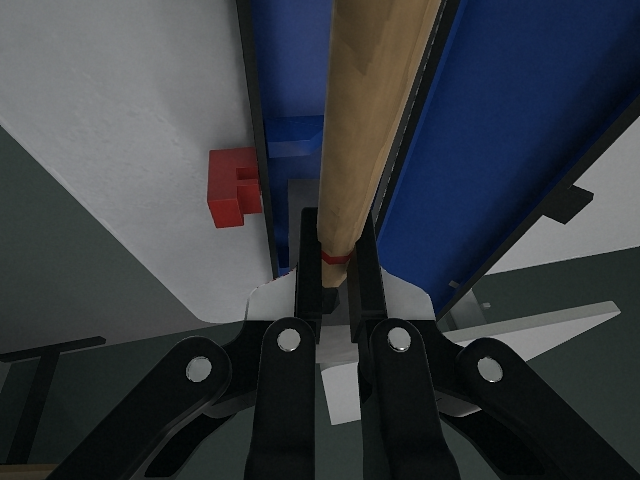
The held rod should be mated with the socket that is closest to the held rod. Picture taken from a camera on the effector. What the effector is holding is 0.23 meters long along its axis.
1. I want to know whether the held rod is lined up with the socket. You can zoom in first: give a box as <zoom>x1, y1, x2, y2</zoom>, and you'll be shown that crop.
<zoom>260, 200, 420, 360</zoom>
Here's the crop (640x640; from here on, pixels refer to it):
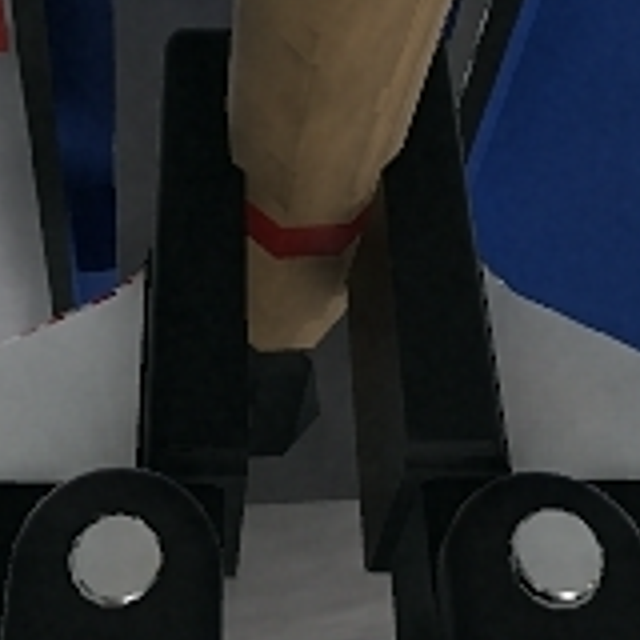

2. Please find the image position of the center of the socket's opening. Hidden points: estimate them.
(245, 390)

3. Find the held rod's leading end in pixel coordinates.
(279, 291)

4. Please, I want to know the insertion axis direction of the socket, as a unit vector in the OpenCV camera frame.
[-0.07, 0.59, 0.81]

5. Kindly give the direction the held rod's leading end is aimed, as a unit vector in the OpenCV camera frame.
[-0.04, 0.46, 0.89]

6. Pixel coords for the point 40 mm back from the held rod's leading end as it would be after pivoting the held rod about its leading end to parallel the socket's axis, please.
(334, 3)

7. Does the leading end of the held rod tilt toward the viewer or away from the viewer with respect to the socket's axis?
away

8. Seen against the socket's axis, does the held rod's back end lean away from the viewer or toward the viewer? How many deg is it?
toward, 9°

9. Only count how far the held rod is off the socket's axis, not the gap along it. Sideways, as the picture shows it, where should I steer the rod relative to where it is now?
Further left

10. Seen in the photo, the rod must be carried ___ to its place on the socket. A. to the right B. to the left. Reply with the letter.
B

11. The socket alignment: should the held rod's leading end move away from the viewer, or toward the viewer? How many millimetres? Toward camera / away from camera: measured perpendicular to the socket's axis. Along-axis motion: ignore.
toward, 4.3 mm

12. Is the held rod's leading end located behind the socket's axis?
yes

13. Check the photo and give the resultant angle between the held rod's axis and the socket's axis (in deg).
9°
